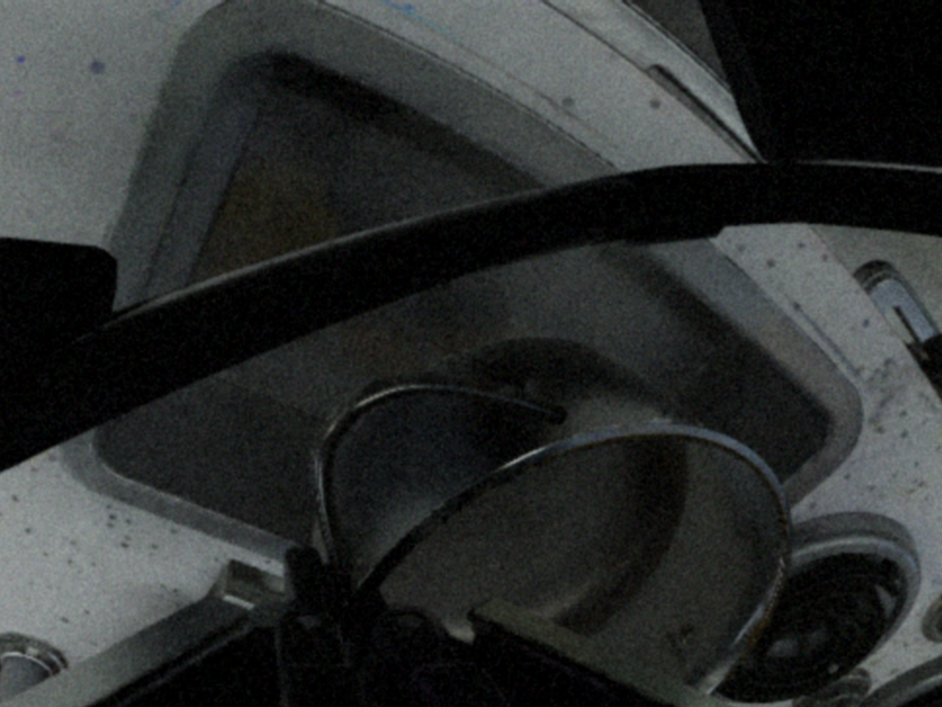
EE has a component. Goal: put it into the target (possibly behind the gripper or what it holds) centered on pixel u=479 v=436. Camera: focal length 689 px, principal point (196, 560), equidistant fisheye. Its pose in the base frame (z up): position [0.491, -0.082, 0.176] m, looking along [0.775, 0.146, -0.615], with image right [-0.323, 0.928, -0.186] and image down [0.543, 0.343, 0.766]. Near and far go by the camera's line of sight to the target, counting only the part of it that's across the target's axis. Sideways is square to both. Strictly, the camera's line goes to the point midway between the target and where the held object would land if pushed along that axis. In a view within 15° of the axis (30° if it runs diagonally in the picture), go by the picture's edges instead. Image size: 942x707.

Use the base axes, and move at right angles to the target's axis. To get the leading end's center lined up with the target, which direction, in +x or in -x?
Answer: -x

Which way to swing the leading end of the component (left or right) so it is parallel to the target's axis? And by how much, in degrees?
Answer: Right, 14.5°

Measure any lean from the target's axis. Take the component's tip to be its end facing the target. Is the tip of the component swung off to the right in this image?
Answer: No.

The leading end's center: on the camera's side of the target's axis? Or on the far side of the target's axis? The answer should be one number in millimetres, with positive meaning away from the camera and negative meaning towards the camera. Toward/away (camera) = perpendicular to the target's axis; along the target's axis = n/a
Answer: 8

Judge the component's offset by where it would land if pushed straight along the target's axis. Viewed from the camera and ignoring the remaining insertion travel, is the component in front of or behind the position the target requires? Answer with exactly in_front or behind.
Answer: behind

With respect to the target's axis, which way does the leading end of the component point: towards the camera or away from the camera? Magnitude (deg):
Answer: Away, 5.4°

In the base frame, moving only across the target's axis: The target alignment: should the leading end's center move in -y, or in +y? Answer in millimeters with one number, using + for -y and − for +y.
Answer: 7

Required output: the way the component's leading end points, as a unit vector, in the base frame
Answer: [0.24, -0.12, -0.96]

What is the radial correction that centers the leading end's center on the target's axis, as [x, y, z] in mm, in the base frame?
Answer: [-3.9, -7.2, 0.0]

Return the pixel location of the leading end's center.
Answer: (498, 507)

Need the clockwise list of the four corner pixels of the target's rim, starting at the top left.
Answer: (241, 32), (841, 433), (566, 654), (84, 464)

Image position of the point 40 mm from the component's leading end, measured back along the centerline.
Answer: (547, 599)

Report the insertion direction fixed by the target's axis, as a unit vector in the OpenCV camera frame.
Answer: [0.19, -0.77, 0.62]

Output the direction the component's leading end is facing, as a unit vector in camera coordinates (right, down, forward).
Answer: [-0.01, -0.65, 0.76]

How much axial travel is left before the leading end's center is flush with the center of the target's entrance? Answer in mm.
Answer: 24 mm

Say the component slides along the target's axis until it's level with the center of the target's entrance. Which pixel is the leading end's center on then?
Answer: (490, 453)

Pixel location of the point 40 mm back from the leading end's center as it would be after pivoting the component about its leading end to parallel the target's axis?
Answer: (512, 616)
